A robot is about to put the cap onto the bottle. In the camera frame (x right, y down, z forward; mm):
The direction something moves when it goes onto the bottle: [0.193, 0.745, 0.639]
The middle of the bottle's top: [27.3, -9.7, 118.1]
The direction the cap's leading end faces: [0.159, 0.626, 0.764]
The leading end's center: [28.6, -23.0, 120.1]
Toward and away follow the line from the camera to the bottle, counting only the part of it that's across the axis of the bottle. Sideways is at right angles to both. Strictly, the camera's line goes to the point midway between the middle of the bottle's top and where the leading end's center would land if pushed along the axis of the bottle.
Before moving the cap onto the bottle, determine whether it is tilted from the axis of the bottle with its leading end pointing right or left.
Left
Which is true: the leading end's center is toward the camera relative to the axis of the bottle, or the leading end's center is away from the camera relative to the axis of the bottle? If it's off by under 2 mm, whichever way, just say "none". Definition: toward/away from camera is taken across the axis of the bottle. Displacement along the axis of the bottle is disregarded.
Away
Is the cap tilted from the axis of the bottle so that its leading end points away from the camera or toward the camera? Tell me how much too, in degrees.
Away, 10°
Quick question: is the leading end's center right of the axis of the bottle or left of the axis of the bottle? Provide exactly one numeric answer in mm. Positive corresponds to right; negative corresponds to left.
1.4
